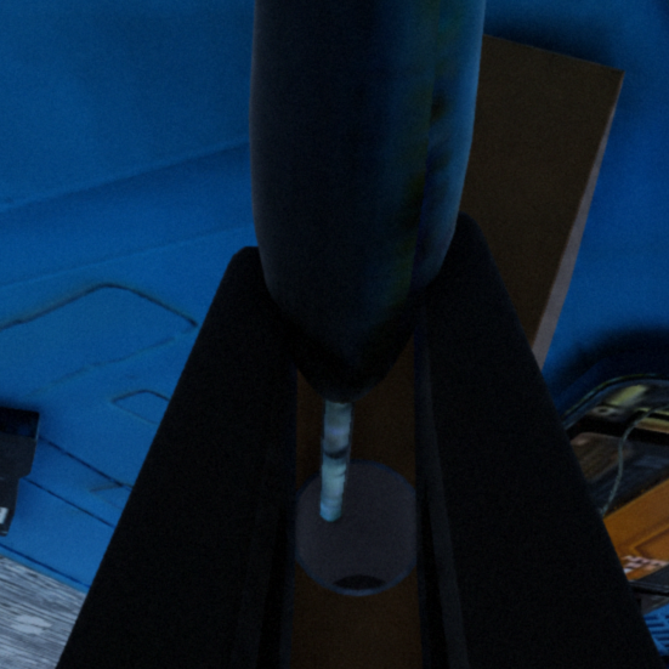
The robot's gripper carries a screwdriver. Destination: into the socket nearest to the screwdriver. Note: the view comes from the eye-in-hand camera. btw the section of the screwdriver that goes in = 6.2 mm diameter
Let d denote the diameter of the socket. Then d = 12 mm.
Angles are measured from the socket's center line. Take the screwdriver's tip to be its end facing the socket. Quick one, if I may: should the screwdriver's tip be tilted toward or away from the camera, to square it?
Toward
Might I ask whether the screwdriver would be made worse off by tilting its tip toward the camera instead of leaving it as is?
No
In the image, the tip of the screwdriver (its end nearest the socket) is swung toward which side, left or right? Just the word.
left
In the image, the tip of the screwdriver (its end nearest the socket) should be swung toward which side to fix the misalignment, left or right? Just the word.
right
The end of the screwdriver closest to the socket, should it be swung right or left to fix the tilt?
It should be swung right.
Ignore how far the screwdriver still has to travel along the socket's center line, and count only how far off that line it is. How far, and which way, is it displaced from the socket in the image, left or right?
2.4 mm left
